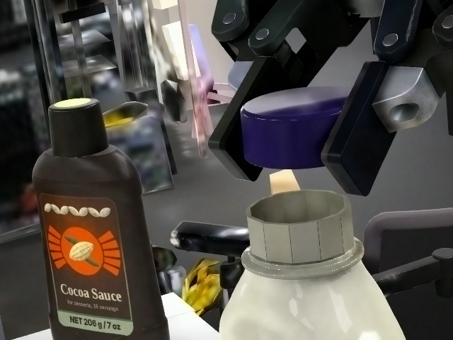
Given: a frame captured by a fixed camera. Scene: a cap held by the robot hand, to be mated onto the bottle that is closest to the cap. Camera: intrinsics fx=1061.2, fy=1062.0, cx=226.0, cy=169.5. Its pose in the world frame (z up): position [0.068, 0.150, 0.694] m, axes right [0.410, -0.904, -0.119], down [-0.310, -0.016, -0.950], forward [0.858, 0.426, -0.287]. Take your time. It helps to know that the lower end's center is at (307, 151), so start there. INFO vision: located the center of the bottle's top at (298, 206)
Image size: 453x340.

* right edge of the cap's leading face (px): (370, 144)
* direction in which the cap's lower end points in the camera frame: [0.12, 0.95, 0.29]
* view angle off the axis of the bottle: 71 degrees
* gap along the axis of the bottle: 19.1 mm
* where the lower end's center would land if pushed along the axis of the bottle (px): (312, 206)
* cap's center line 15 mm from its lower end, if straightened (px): (302, 106)

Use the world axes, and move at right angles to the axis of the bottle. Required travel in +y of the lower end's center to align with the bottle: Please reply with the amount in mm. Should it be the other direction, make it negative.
5.2

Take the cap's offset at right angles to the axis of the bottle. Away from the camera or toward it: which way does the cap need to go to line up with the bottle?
away

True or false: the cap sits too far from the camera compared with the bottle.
False

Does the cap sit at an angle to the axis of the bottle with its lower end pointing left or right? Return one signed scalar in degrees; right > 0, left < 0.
0

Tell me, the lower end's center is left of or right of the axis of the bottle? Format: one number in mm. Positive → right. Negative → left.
4.8

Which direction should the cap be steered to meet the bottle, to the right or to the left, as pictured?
It should be steered to the left.

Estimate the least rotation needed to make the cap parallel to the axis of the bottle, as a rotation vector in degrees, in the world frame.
[0, 0, 0]

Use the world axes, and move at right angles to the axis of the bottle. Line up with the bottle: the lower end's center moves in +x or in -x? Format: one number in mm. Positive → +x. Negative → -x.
0.1

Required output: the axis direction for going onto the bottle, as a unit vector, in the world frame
[0.00, 0.00, -1.00]
